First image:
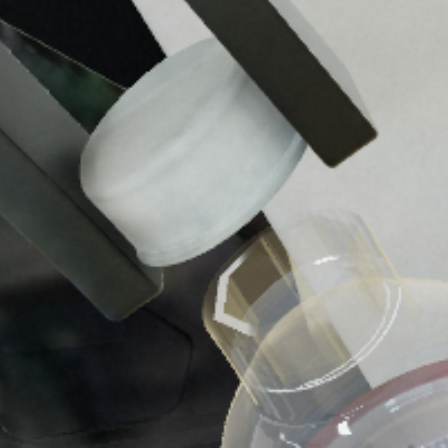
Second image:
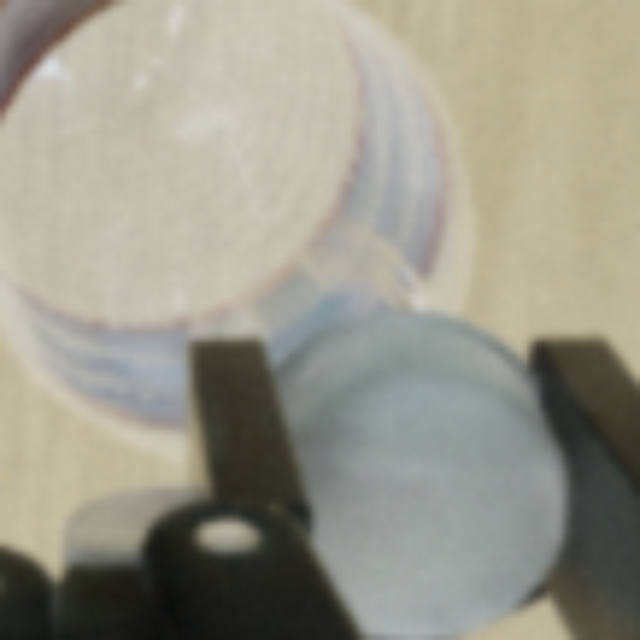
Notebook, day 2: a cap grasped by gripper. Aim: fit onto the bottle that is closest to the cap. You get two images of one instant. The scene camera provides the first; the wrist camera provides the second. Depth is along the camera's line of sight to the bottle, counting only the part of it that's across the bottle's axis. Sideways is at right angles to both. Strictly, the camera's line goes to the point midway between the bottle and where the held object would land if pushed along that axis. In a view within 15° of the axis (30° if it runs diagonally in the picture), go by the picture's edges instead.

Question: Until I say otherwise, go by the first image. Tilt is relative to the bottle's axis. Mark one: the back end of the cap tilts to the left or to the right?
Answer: left

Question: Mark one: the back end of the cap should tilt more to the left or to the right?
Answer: right

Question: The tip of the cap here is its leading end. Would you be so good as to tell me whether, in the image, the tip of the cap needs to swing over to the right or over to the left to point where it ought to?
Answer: It needs to swing 10° over to the left.
